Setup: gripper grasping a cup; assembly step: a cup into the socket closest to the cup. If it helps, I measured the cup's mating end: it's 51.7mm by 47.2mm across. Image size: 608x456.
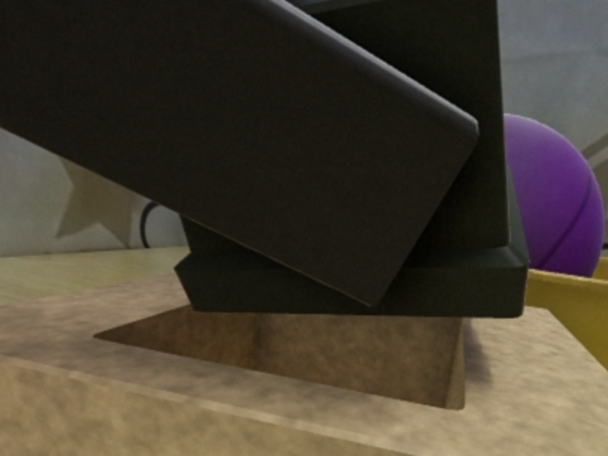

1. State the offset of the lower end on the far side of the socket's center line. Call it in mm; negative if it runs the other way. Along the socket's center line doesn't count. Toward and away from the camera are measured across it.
6
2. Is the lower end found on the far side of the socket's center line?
Yes
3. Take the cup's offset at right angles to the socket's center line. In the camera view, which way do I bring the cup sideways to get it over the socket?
To the left
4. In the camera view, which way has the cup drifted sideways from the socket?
To the right
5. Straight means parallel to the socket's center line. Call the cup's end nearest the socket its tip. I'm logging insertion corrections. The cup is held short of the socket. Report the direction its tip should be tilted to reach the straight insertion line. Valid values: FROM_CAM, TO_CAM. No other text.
TO_CAM
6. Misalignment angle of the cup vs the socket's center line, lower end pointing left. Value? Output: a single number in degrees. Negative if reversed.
-14
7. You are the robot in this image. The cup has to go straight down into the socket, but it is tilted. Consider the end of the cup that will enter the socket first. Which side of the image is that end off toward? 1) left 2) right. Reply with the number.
2
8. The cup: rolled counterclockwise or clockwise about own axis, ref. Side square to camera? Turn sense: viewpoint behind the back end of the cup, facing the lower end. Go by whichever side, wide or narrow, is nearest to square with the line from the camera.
Clockwise
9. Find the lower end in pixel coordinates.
(373, 246)
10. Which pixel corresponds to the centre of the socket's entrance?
(322, 323)
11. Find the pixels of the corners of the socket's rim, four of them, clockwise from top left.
(85, 336), (257, 282), (462, 314), (465, 413)
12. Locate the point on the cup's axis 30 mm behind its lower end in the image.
(347, 61)
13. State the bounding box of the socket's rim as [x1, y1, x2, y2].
[85, 282, 465, 413]
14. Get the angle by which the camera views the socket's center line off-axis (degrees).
73 degrees
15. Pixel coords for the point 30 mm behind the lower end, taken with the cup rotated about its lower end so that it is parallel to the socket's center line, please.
(392, 70)
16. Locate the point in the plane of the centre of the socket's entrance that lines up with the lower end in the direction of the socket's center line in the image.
(366, 317)
